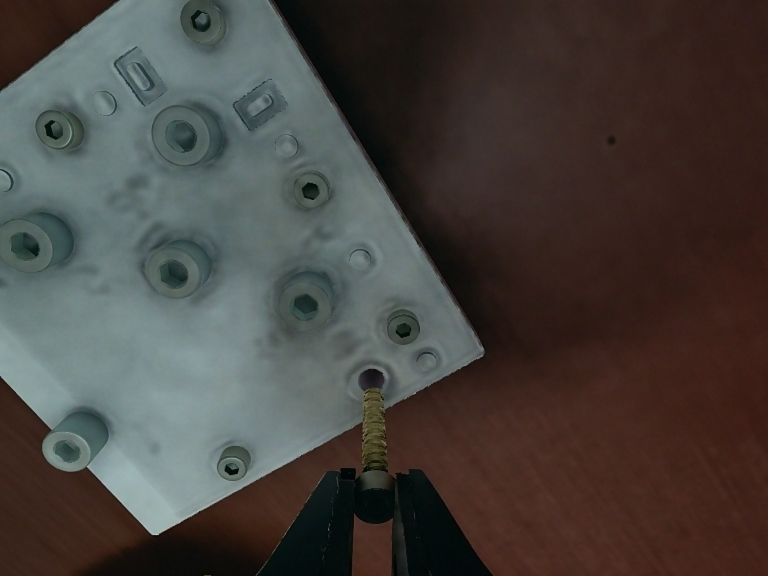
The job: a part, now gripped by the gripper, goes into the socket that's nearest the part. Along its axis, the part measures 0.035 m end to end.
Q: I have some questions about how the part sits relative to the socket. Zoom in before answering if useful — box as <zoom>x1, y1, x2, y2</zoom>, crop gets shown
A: <zoom>310, 330, 520, 540</zoom>
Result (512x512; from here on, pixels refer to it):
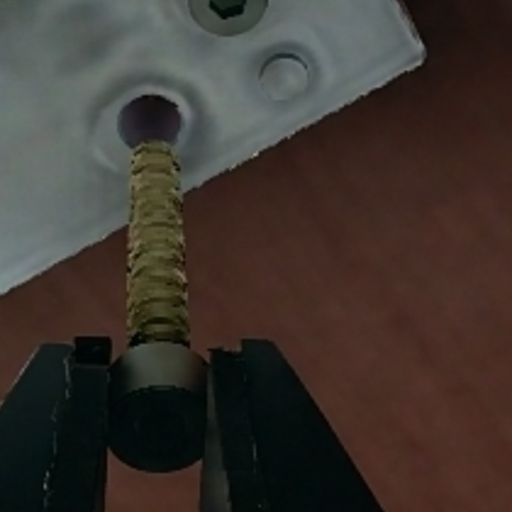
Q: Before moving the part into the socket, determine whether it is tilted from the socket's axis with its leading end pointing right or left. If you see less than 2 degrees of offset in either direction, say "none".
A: none
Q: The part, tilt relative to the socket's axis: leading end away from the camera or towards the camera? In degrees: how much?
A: Towards, 4 degrees
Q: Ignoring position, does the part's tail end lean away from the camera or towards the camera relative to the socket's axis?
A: Away
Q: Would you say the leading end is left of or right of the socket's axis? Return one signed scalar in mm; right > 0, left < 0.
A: 0
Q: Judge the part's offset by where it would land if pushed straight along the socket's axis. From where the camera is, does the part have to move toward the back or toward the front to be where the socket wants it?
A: back
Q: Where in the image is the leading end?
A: (154, 155)
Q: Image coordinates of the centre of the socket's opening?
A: (150, 123)
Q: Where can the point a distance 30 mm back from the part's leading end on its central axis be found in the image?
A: (159, 382)
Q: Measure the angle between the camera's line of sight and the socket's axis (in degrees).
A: 28 degrees
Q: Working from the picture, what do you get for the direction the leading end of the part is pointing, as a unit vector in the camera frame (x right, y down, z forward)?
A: [-0.03, -0.38, 0.93]
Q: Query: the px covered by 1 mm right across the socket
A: 9.4
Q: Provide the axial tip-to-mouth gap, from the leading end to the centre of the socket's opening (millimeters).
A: 12 mm
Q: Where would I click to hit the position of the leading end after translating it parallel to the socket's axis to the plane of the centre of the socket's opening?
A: (155, 96)
